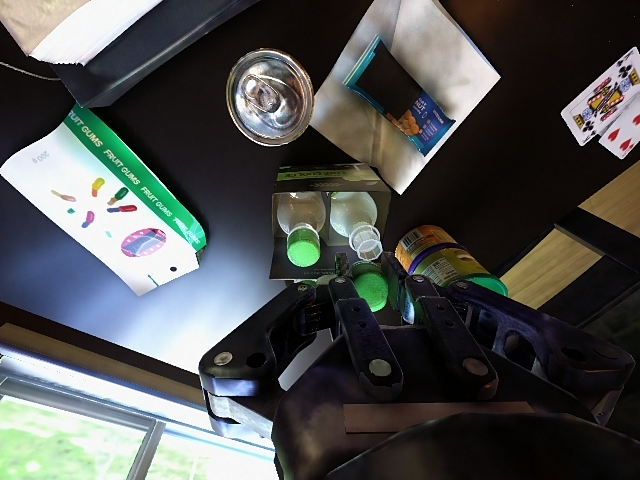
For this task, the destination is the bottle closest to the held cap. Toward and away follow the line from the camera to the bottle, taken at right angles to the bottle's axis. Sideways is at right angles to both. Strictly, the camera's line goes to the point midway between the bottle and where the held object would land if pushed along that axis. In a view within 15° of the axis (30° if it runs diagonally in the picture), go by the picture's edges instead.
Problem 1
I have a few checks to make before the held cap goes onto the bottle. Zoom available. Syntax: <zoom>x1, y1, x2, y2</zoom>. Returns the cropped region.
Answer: <zoom>300, 230, 420, 350</zoom>
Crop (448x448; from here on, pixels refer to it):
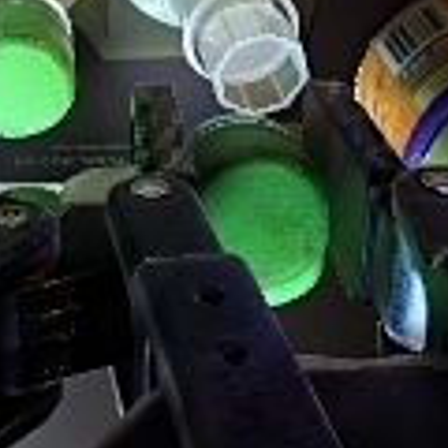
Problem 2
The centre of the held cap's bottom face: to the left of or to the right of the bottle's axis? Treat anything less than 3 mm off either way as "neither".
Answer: Left
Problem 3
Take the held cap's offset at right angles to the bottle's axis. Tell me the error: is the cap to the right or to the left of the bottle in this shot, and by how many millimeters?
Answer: To the left, 11.9 millimeters
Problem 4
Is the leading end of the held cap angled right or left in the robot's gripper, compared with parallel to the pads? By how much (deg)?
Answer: 0°
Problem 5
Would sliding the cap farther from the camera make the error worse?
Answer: No
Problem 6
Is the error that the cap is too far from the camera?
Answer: No
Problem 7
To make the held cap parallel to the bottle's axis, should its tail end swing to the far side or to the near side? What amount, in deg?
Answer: 17° to the far side
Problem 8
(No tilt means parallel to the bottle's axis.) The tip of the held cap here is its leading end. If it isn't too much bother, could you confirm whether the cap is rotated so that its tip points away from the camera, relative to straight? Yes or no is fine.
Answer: Yes
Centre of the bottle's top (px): [260, 75]
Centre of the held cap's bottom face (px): [237, 183]
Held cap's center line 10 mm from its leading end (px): [247, 205]
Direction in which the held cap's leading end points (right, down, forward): [-0.01, -0.22, 0.97]
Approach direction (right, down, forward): [-0.08, -0.49, 0.87]
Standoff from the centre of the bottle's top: 36.7 mm
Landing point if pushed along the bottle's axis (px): [197, 73]
